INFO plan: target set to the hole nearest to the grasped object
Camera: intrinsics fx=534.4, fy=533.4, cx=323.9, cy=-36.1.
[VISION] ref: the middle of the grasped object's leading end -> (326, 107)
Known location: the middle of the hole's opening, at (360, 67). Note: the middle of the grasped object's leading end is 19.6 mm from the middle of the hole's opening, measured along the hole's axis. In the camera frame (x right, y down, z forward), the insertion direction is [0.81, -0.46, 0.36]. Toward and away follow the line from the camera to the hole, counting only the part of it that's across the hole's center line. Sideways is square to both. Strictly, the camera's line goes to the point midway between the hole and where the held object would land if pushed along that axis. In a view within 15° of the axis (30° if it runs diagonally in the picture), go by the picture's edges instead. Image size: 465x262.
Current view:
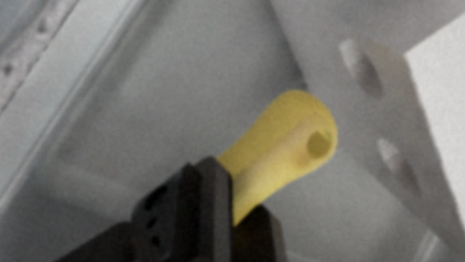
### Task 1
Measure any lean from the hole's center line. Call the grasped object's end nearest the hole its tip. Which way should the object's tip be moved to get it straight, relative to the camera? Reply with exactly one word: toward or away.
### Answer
away

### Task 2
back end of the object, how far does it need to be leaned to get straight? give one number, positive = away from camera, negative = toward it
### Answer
-5°

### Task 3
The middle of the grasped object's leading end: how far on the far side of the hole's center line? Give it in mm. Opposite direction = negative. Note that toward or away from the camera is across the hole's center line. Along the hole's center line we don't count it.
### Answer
-13

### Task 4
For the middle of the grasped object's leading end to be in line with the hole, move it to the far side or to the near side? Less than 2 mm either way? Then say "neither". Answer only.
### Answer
Far side

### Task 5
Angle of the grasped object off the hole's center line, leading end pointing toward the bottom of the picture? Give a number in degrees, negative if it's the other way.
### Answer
-5

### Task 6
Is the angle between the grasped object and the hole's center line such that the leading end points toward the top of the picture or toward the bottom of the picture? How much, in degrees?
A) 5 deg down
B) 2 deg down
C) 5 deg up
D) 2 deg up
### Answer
C

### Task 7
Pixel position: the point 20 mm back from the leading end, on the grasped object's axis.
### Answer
(271, 153)

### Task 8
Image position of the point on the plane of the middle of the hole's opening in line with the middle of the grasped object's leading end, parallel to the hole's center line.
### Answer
(378, 72)
